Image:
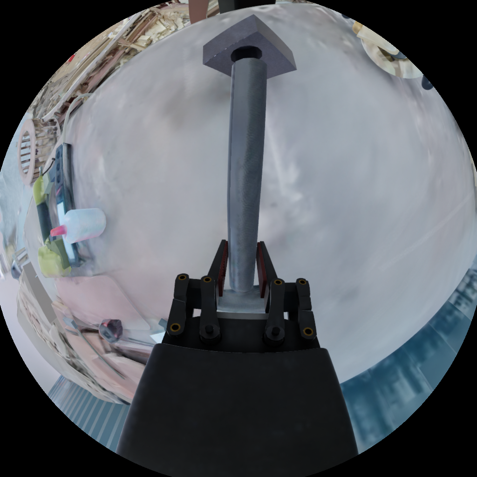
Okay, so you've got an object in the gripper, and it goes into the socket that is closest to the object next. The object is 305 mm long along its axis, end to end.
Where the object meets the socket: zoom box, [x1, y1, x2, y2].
[140, 0, 360, 220]
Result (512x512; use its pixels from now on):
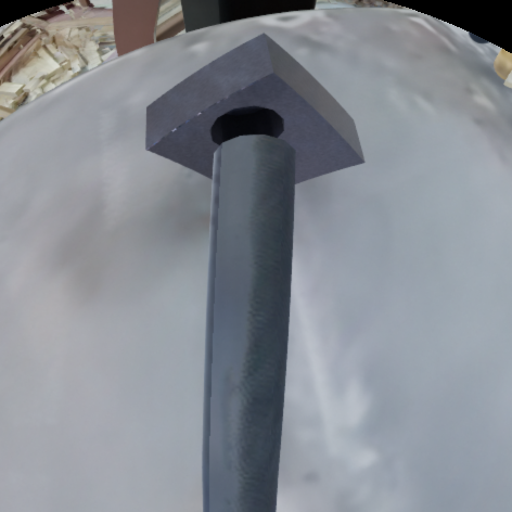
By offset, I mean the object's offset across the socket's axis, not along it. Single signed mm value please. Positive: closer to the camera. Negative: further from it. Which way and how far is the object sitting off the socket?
19.1
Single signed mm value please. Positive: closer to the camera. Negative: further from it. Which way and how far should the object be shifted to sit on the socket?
-19.1
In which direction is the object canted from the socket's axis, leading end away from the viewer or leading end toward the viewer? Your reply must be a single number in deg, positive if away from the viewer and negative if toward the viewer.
-6
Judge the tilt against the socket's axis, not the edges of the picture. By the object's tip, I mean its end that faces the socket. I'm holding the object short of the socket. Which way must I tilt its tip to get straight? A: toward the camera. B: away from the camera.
B
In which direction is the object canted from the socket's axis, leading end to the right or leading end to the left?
Right
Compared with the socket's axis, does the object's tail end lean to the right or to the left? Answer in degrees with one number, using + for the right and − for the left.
-6
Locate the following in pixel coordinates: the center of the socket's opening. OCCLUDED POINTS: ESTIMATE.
(246, 129)
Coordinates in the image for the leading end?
(254, 154)
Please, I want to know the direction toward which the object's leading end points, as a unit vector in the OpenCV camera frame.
[0.03, -0.91, -0.41]
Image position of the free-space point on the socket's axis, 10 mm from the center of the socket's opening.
(248, 141)
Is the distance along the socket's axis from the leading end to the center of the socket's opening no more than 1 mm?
No
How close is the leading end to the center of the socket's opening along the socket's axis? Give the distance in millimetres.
37.3 mm
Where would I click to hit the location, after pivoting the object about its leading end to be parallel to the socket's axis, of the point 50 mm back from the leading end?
(264, 239)
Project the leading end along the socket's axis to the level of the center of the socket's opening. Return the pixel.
(248, 106)
